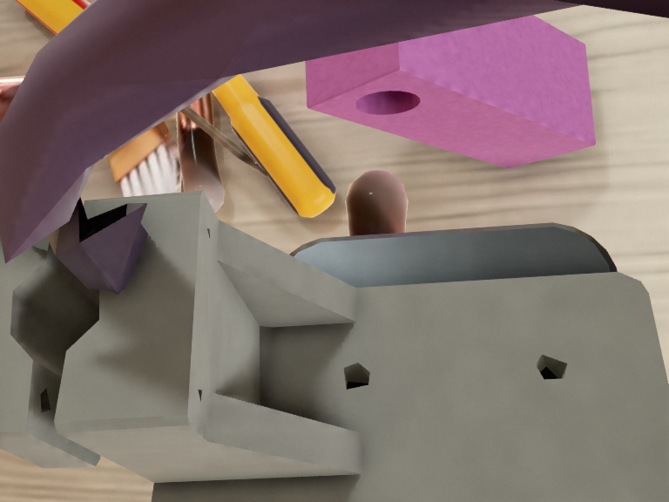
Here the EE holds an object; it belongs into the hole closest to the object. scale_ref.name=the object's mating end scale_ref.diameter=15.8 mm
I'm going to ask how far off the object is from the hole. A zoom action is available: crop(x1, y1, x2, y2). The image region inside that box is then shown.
crop(270, 70, 460, 260)
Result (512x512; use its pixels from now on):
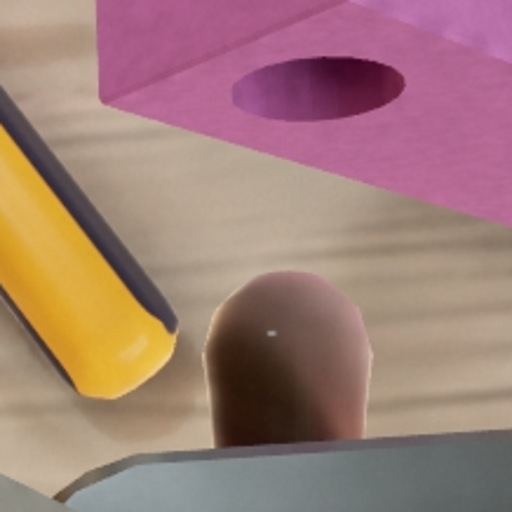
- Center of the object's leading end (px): [283, 276]
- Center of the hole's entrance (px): [317, 90]
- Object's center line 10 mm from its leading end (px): [289, 375]
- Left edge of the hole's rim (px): [228, 96]
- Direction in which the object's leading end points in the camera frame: [-0.04, -0.95, 0.30]
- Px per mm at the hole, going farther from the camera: 3.8
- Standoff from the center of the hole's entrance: 18.3 mm
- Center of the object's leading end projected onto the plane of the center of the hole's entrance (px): [273, 93]
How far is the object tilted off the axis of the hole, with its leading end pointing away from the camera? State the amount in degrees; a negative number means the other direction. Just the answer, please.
+7
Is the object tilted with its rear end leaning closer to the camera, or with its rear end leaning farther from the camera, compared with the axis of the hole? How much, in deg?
Closer, 7°
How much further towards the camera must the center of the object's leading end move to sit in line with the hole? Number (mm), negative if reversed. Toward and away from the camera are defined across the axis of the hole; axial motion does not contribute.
+0.1
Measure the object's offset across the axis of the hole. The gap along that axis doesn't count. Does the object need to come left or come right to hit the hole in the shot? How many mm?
Right, 4.2 mm
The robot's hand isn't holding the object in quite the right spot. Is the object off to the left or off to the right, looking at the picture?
It's off to the left.
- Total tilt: 7°
